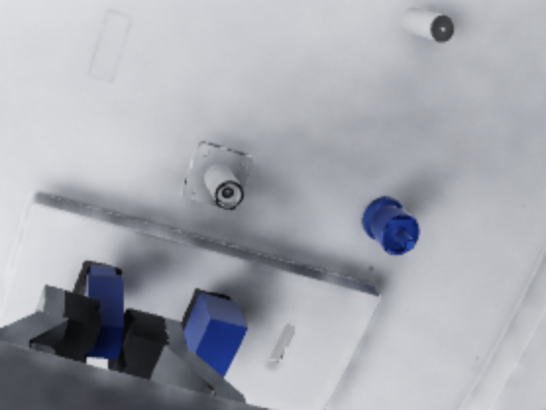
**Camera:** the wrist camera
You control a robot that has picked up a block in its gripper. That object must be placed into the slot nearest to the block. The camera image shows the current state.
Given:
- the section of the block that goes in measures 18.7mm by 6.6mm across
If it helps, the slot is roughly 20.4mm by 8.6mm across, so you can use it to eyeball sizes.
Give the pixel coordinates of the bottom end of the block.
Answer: [99, 294]
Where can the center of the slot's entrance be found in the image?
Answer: [91, 298]
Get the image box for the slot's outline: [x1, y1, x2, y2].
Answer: [68, 265, 115, 330]
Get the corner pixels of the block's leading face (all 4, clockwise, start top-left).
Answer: [91, 264], [114, 265], [107, 323], [85, 321]
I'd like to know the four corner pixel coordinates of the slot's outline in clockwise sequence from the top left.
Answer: [88, 265], [115, 272], [94, 330], [68, 323]
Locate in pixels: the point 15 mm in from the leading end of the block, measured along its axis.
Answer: [102, 319]
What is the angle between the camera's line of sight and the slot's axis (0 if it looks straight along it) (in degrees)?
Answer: 28
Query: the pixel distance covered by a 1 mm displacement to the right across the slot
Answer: 3.3
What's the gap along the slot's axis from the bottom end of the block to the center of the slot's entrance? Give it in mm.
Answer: 6.7 mm
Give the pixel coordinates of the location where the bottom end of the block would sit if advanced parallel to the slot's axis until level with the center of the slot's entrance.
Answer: [98, 283]
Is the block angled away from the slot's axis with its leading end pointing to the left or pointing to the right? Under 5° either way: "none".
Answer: none
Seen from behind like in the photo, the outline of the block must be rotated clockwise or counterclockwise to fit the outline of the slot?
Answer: clockwise
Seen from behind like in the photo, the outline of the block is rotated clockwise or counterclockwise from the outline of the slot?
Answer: counterclockwise
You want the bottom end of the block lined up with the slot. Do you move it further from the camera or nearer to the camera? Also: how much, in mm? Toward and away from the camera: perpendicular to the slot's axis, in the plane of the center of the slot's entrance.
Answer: 4.7 mm further
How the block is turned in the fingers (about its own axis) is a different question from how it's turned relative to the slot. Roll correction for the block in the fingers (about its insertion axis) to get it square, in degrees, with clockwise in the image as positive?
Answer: 13°
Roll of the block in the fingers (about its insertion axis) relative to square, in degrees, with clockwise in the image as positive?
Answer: -13°
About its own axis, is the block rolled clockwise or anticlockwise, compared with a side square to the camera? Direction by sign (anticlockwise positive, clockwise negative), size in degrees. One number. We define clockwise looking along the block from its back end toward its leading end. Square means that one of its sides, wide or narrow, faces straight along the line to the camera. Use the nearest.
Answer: -10
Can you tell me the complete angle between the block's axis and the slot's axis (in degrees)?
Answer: 1
